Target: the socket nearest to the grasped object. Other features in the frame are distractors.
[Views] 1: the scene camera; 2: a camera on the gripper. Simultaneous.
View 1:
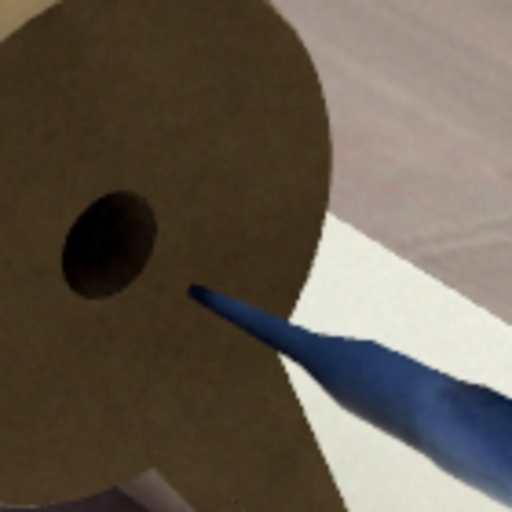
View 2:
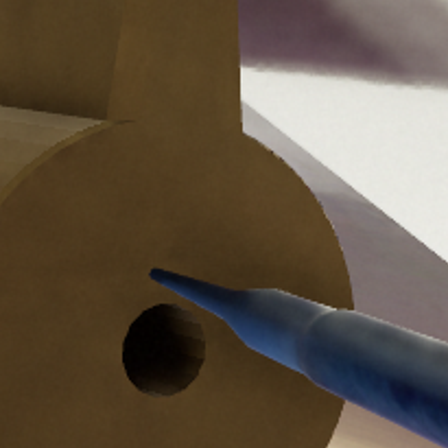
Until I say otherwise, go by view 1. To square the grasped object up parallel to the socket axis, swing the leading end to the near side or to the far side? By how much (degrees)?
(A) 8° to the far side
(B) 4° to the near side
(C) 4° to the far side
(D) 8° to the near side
B
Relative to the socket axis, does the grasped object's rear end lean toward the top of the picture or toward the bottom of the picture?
up
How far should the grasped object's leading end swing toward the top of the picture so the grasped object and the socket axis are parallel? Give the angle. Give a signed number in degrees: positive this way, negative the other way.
4
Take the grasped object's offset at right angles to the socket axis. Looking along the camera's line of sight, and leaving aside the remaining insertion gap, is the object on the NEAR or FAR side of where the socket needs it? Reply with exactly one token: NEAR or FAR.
FAR
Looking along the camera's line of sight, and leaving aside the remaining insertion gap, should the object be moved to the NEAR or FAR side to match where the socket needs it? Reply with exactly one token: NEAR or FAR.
NEAR
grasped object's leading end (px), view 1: x=193, y=290
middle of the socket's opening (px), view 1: x=109, y=245
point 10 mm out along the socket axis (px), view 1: x=207, y=308
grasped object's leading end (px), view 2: x=155, y=273
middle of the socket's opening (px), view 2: x=164, y=350
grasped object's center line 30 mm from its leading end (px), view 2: x=364, y=360
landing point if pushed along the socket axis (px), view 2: x=142, y=271
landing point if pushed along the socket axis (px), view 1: x=175, y=279
